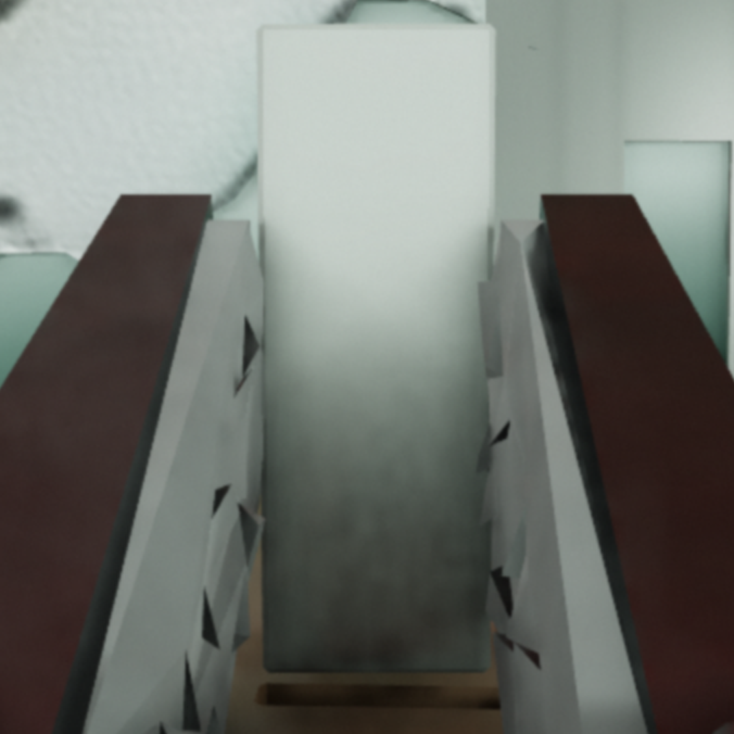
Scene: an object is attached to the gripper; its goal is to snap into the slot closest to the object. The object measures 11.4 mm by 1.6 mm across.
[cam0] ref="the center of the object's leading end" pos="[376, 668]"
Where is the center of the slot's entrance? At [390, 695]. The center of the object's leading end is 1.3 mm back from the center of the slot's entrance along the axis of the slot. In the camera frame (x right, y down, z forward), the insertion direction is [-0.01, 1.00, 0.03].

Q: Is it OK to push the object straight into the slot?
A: No. Swing the object's rear end 5 deg away from the camera, pivoting on its leading end. Then slide it straight in.

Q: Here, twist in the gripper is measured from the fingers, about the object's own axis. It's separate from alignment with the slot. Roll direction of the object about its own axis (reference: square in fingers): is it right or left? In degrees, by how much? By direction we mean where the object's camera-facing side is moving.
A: Right, 1 deg
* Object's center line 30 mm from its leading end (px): [375, 66]
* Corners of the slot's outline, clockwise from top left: [259, 682], [521, 687], [528, 709], [253, 705]
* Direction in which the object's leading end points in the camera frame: [0.00, 0.99, 0.11]
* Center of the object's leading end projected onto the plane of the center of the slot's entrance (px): [376, 694]
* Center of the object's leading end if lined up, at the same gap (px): [390, 669]
